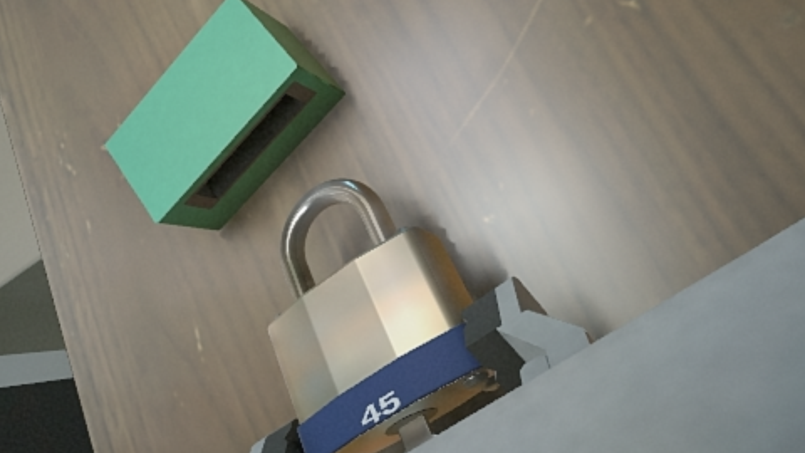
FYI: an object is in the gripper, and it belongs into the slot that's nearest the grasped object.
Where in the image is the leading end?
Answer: (312, 190)

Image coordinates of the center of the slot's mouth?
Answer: (250, 148)

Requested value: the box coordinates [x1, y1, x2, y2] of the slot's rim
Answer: [195, 93, 305, 199]

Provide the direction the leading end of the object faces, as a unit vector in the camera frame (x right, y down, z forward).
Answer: [-0.38, -0.78, 0.50]

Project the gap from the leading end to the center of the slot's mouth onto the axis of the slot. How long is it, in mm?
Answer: 29.8 mm

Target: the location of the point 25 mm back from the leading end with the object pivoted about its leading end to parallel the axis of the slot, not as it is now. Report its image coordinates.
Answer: (362, 253)

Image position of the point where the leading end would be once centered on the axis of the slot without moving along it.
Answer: (301, 215)

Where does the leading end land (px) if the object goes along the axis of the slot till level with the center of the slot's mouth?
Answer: (258, 123)

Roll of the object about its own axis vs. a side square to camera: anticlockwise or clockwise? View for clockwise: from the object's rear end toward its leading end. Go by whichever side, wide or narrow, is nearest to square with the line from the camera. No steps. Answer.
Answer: Anticlockwise

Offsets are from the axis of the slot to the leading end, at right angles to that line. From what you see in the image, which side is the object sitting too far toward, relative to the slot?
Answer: The right

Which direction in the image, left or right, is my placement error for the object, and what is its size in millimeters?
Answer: Right, 7.0 mm

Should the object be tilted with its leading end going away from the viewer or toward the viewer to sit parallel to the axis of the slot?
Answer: Toward

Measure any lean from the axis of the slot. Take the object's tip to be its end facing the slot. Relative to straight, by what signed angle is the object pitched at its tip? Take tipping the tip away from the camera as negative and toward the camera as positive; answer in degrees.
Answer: -8°

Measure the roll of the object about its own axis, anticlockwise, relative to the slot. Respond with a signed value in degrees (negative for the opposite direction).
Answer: 0

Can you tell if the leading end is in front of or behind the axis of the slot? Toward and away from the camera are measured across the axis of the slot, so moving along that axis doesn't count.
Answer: In front

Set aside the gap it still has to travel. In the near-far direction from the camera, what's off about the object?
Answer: It's too near the camera.

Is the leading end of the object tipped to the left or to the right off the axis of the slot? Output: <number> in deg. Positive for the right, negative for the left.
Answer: 13

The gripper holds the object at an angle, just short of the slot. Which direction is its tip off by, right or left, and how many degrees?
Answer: Right, 13 degrees
